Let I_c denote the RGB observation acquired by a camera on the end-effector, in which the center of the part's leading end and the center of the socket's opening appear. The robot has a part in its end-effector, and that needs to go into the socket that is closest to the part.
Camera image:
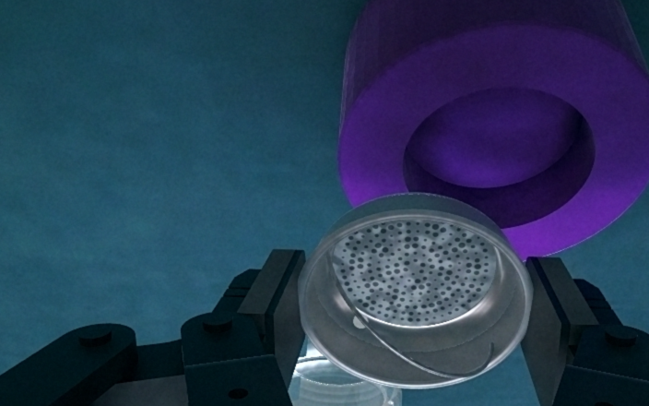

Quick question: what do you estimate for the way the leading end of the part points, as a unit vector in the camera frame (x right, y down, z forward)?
[0.04, -0.61, 0.79]
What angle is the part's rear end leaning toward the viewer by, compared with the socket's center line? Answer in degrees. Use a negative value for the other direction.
12
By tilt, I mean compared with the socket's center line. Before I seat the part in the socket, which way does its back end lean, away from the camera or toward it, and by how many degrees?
Toward the camera, by 12 degrees.
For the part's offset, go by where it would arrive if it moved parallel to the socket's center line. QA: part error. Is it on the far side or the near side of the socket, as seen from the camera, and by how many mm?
Near side, 11 mm
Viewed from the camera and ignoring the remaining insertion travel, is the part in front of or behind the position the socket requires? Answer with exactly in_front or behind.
in_front
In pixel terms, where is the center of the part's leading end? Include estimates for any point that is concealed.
[413, 266]
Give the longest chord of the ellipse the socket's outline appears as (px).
194
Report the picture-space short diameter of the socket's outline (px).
140
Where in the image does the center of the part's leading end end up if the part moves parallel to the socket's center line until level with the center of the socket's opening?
[411, 144]
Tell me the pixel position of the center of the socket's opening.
[497, 165]
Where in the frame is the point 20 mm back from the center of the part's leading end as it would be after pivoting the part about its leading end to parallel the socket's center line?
[415, 338]
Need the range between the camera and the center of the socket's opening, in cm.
19.9 cm
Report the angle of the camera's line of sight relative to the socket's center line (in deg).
43
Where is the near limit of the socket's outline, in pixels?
[495, 87]
